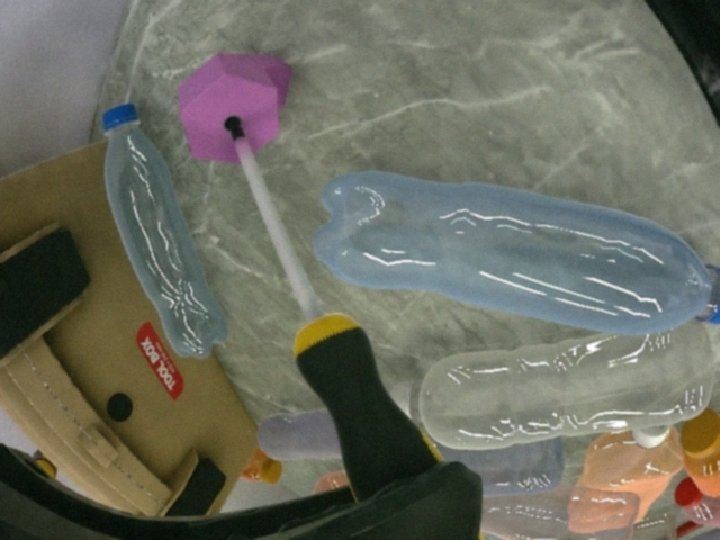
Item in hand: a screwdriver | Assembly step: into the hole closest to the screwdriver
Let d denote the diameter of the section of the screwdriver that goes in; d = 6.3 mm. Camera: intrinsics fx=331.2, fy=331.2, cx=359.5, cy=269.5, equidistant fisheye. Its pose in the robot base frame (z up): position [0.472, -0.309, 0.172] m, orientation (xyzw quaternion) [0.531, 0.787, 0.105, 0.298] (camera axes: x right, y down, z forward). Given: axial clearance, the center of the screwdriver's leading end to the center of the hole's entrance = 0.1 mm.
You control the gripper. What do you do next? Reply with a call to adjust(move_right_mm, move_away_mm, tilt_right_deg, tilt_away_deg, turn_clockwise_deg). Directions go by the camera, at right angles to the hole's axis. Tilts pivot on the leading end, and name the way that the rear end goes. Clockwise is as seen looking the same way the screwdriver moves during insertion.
adjust(-0.4, -2.0, 0, -5, 0)

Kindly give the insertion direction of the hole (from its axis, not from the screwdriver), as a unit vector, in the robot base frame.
[-0.24, -0.79, -0.57]

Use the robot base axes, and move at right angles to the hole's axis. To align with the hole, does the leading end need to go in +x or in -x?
-x

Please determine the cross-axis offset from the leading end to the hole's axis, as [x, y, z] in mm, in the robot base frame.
[-1.5, -0.4, 1.2]

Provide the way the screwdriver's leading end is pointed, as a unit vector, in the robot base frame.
[-0.31, -0.80, -0.52]

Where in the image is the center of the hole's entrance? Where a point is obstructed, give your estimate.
(232, 123)

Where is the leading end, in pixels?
(234, 126)

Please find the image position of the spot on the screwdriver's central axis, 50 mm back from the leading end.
(266, 205)

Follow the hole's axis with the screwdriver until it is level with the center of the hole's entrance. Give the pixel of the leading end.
(234, 126)

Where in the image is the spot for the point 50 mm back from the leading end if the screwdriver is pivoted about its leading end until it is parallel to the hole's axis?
(262, 198)
